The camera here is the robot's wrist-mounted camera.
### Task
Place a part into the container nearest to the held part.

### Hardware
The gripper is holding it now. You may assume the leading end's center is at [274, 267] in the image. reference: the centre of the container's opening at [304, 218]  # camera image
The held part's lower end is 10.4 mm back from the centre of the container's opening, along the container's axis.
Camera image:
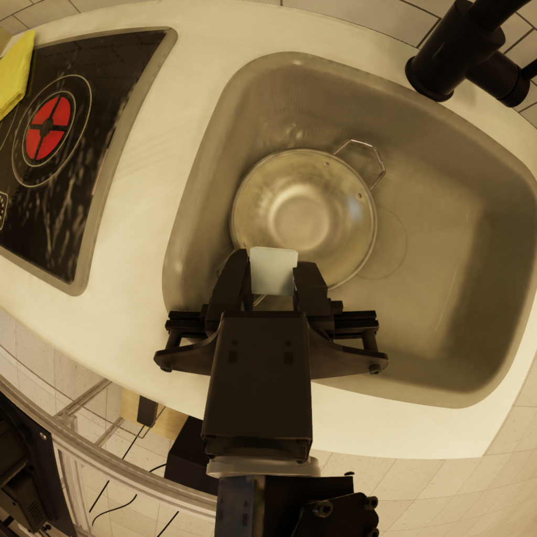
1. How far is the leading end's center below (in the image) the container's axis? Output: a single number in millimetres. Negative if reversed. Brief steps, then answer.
Leading end at [274, 267], container at [304, 218]
Gap along the axis ≈ 10.4 mm
Pushed straight in, it lands at [274, 266]
Its miss has a component of 47.9 px down in the image
Scale that way ≈ 1.56 px/mm
Offset = 47.9 / 1.56 = 30.7 mm
=> 30.7
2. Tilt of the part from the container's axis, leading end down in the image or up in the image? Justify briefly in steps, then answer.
Leading end at [274, 267]
20 mm back along its center line: [272, 271]
If it were straight, that would be at [273, 269]
The difference has a component of 2.1 px down in the image
At about 1.88 px/mm, that's 2.1 / 1.88 = 1.1 mm
Its rear end leans asin(1.1 / 20) = 3° that way, so its leading end points up in the image
=> up
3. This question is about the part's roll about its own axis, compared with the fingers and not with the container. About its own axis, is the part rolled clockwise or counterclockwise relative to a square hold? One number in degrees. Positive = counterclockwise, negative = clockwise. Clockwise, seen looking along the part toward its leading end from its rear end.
-5
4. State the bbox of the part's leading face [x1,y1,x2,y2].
[252, 246, 296, 287]
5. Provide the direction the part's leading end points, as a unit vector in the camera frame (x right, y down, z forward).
[0.06, -0.12, 0.99]
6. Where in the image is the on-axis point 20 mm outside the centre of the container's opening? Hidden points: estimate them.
[308, 214]
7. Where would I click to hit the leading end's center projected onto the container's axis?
[306, 216]
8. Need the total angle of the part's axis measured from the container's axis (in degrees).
3°
